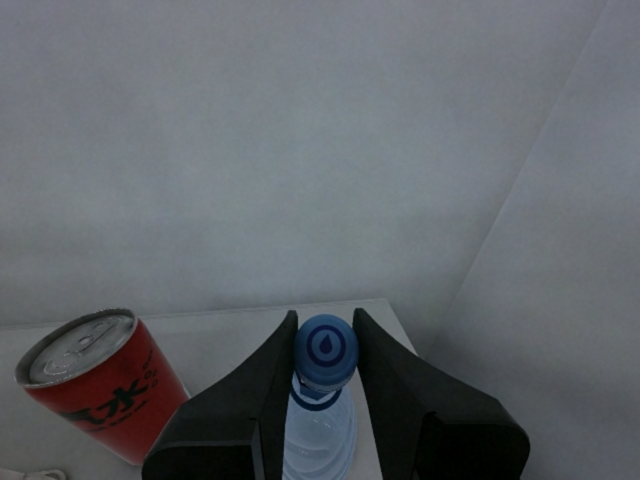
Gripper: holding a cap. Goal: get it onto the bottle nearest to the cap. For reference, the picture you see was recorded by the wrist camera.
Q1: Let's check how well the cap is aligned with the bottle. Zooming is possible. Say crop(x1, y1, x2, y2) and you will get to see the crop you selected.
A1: crop(240, 280, 390, 430)
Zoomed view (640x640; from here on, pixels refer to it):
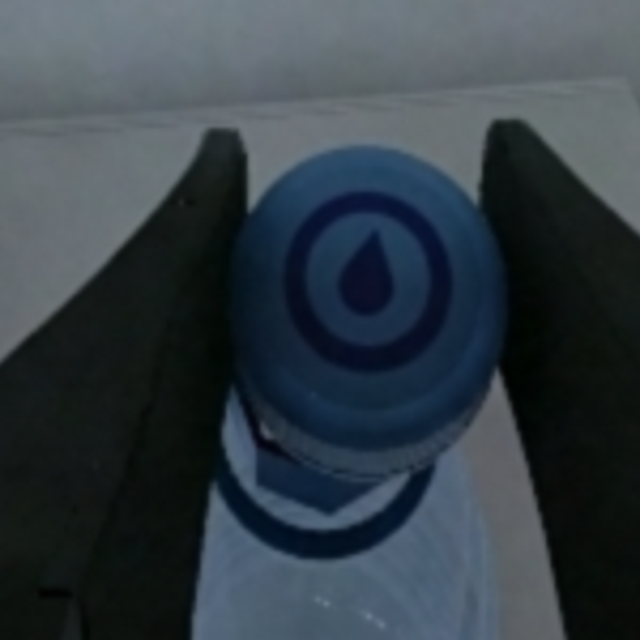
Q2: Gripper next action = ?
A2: Swing the cap's upper end 13.4° further from the camera, pivoting on its bottom. Move the cap 5 mm to the left and 3 mm further from the camera. Then push it straight on.
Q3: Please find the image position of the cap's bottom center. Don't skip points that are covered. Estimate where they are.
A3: [364, 316]
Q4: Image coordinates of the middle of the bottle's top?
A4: [324, 363]
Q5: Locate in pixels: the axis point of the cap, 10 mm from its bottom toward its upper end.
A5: [366, 286]
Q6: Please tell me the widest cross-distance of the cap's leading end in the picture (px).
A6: 297 px
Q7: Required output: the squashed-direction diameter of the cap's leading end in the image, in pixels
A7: 263 px
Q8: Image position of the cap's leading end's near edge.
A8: [358, 481]
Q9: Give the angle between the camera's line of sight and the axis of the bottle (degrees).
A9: 27.6°
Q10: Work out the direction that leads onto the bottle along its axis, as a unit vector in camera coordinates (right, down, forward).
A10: [-0.03, 0.87, 0.49]
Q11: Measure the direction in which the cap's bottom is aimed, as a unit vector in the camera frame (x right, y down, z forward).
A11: [-0.01, 0.73, 0.68]
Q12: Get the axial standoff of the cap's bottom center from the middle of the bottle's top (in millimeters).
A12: 16 mm
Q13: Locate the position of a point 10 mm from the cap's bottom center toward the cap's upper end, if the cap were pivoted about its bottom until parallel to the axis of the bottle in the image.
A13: [367, 265]
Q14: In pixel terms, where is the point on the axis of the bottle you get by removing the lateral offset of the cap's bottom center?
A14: [326, 290]
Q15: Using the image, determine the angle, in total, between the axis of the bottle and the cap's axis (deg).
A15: 13.4°
